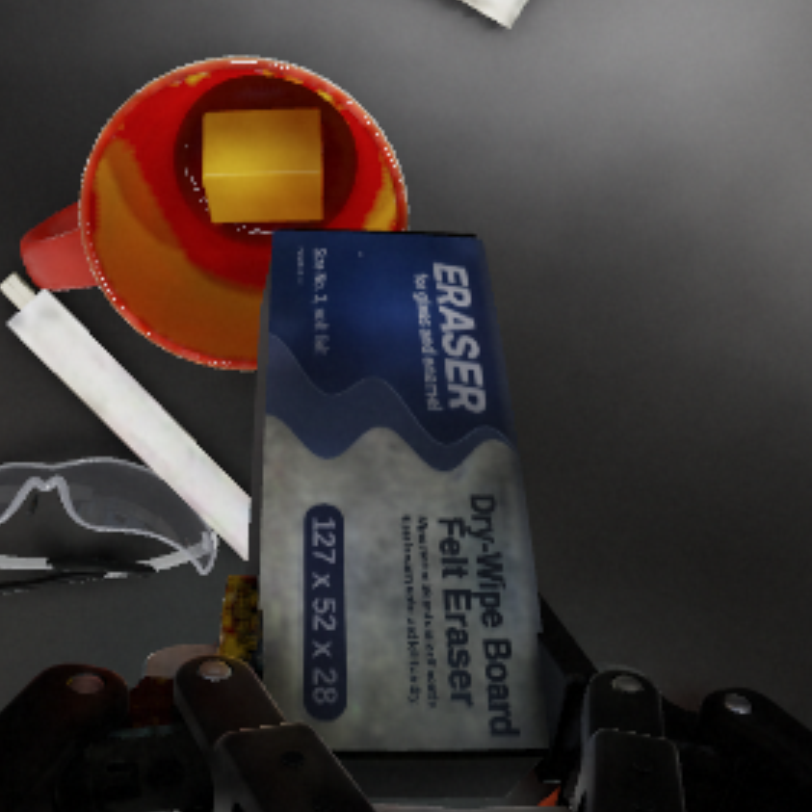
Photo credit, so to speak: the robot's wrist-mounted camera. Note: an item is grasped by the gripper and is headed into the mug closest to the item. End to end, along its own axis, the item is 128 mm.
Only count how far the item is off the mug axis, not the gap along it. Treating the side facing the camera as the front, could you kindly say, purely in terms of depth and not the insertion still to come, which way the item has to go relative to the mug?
Toward the front
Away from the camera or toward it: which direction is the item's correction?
Toward the camera.
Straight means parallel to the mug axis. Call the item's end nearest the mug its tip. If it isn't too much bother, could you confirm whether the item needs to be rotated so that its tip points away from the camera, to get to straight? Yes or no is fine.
Yes
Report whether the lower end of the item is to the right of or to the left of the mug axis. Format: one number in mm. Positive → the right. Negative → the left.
33.8
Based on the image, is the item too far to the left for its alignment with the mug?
No
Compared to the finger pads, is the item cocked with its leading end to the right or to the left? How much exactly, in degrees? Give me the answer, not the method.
Left, 2°
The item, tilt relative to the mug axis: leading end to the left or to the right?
Left
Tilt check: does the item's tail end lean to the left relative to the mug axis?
No
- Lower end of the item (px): (365, 270)
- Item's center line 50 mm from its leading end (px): (383, 423)
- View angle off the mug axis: 15°
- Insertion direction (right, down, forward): [0.10, -0.57, 0.81]
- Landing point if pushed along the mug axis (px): (363, 255)
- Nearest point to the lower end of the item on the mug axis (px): (235, 234)
